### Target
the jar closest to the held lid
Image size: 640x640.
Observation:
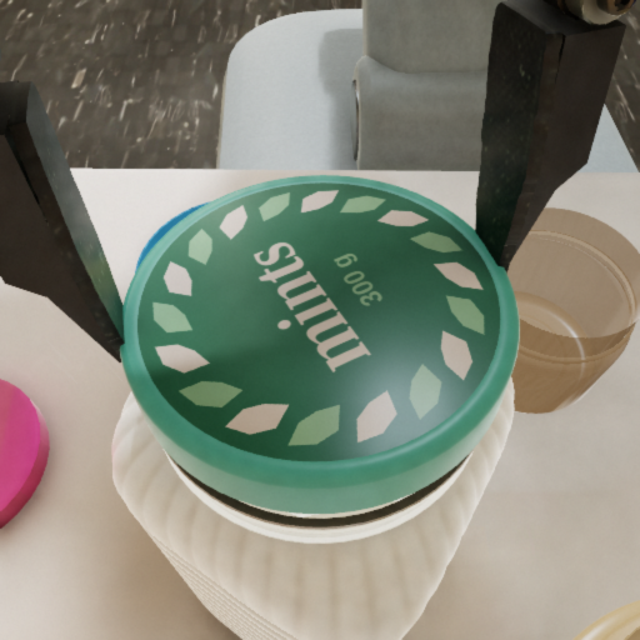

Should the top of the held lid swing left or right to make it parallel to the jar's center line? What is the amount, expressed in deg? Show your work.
Leading end at (319, 331)
10 mm back along its center line: (318, 304)
If it were straight, that would be at (319, 307)
The difference has a component of 1.3 px left
At about 4.47 px/mm, that's 1.3 / 4.47 = 0.3 mm
Its top leans asin(0.3 / 10) = 2° that way, so its leading end points right
Answer: right, 2°
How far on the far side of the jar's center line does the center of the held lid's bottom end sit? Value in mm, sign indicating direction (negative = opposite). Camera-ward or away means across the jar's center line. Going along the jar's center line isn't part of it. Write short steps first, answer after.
Leading end at (319, 331), jar at (318, 348)
Gap along the axis ≈ 5.7 mm
Pushed straight on, it lands at (319, 344)
Its miss has a component of 4.3 px to the far side
Scale that way ≈ 3.49 px/mm
Offset = 4.3 / 3.49 = 1.2 mm
Answer: +1.2
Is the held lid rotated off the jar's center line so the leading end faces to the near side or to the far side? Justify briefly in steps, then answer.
Leading end at (319, 331)
10 mm back along its center line: (318, 304)
If it were straight, that would be at (319, 307)
The difference has a component of 3.1 px to the far side
At about 3.65 px/mm, that's 3.1 / 3.65 = 0.8 mm
Its top leans asin(0.8 / 10) = 5° that way, so its leading end points to the near side
Answer: near side
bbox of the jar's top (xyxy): [143, 219, 496, 528]
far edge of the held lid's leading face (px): (320, 208)
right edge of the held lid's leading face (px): (506, 328)
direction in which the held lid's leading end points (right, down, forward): [0.03, 0.63, 0.78]
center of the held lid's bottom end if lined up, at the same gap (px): (318, 335)
